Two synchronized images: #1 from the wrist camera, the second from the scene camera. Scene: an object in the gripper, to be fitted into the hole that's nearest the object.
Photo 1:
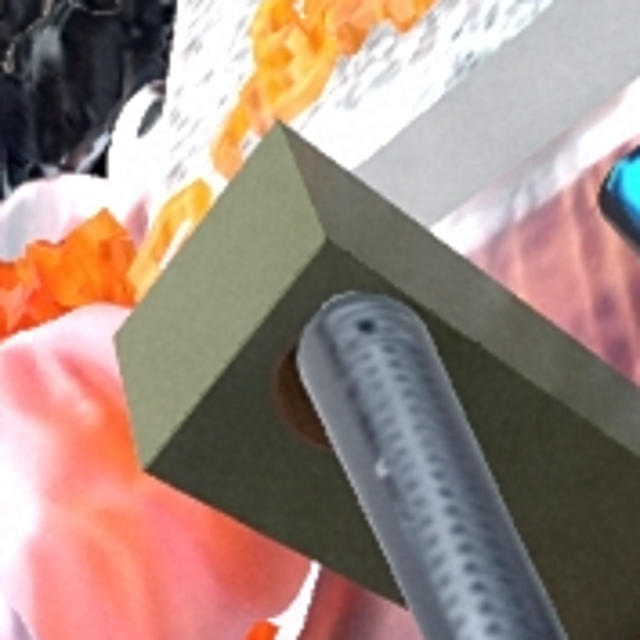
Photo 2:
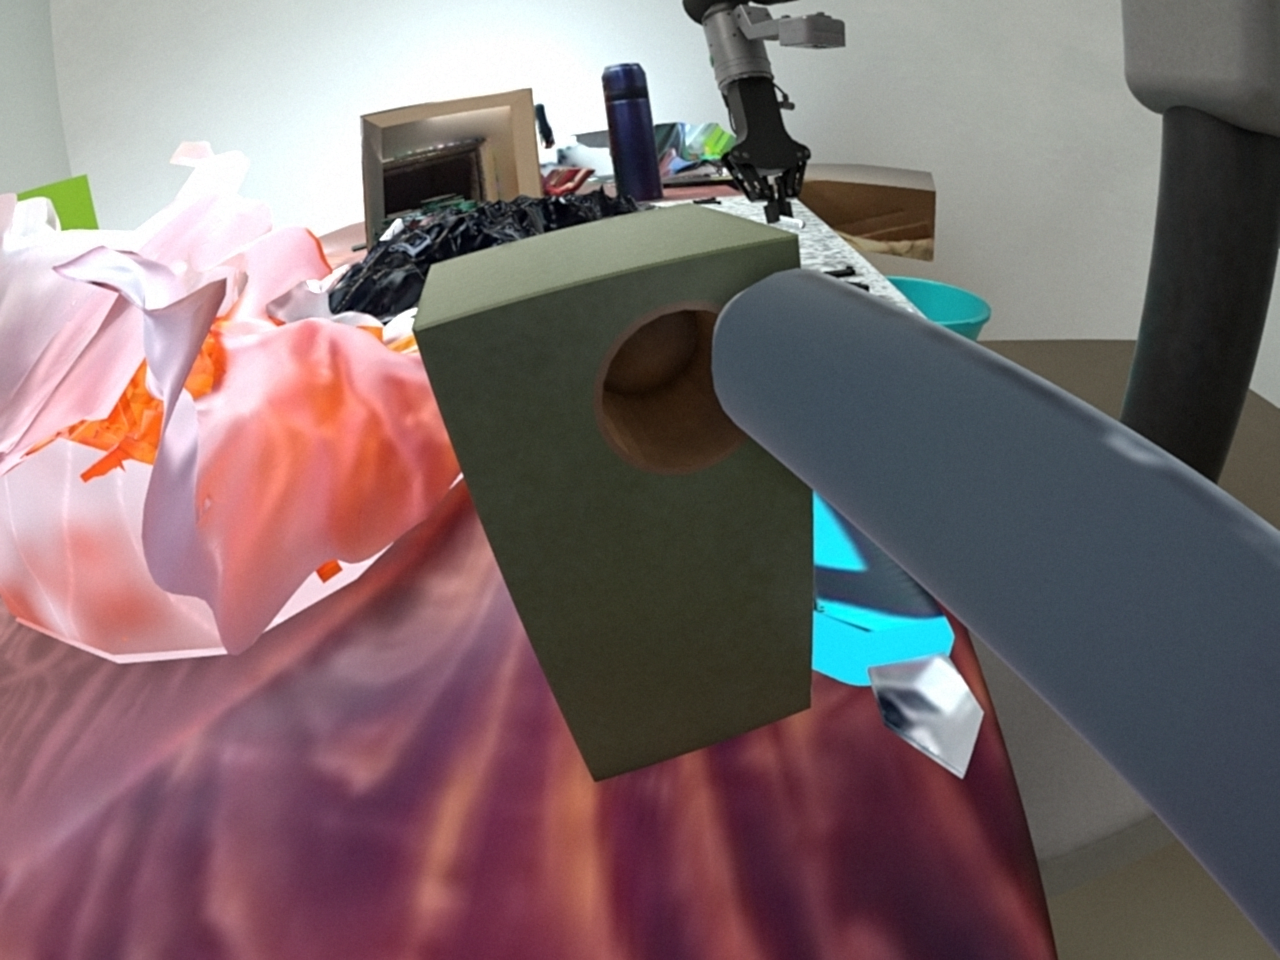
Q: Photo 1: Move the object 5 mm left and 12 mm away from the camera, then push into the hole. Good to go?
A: Yes. It's already straight, so go ahead.
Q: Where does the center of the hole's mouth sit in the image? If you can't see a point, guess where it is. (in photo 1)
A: (348, 387)
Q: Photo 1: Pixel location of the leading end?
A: (354, 329)
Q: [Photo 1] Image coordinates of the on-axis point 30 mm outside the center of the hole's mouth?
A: (382, 478)
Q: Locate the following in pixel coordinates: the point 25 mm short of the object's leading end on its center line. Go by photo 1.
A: (383, 401)
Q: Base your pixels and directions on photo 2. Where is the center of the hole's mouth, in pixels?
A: (686, 392)
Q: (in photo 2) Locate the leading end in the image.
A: (758, 334)
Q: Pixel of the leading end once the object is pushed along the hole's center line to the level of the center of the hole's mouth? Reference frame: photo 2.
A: (748, 327)
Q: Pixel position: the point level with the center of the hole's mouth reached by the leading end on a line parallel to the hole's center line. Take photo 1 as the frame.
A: (350, 320)
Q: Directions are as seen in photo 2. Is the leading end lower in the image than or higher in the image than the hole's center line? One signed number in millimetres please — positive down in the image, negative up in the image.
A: -9
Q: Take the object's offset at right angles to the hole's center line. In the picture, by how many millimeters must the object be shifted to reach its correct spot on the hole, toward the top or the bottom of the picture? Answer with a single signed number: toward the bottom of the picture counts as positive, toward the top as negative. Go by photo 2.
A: +9 mm
